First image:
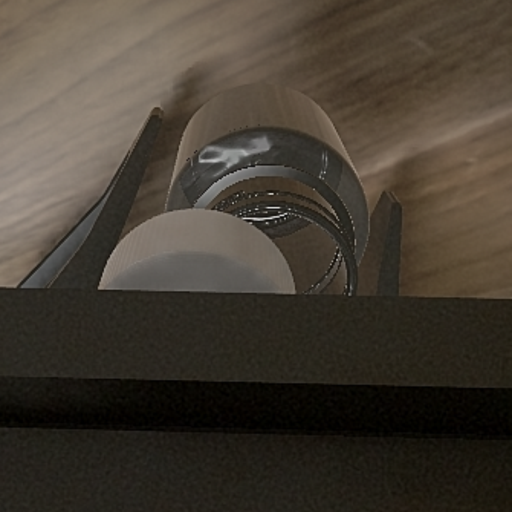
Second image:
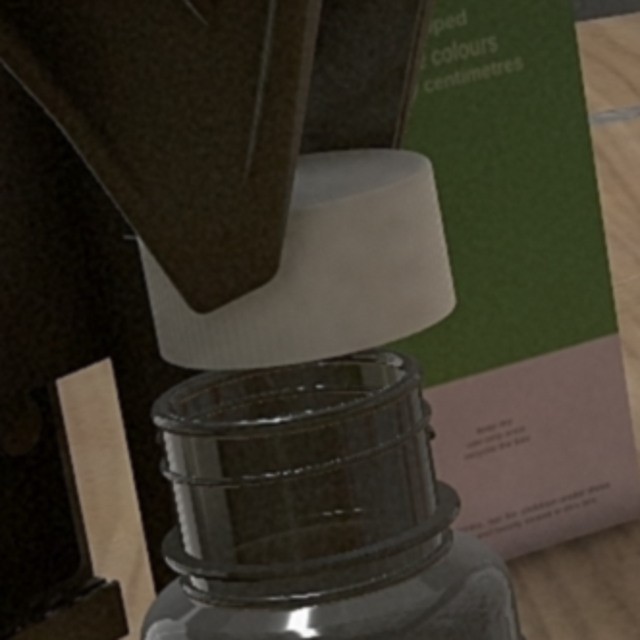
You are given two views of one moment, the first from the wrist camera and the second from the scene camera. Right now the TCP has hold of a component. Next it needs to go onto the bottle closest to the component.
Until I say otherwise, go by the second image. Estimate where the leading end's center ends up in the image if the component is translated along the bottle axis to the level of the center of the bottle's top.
(313, 351)
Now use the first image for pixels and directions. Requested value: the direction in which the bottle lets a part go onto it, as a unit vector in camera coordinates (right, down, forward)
[0.07, -0.33, 0.94]
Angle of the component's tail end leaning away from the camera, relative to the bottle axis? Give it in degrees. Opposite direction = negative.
1
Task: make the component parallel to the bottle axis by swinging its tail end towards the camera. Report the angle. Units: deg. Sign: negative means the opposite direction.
1
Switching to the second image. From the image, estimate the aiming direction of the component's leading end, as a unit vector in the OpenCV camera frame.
[0.15, 0.94, 0.30]
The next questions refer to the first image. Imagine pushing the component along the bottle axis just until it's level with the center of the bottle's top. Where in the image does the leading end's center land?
(197, 291)
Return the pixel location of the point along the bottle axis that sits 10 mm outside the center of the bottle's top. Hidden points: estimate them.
(274, 307)
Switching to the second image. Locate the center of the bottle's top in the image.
(286, 383)
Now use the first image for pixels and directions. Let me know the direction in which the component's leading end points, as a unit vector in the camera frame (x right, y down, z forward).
[0.07, -0.34, 0.94]
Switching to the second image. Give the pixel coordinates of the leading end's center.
(308, 327)
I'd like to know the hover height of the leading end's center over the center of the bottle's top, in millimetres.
3.2
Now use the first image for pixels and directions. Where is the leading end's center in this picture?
(197, 299)
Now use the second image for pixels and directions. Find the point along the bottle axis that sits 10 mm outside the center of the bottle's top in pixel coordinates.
(271, 303)
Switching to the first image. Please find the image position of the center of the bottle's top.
(271, 283)
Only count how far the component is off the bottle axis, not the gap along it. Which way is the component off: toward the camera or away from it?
Away from the camera, 1.8 mm.
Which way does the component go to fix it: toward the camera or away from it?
Toward the camera, 1.8 mm.
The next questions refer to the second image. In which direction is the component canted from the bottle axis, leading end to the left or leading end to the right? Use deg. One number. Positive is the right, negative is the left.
1
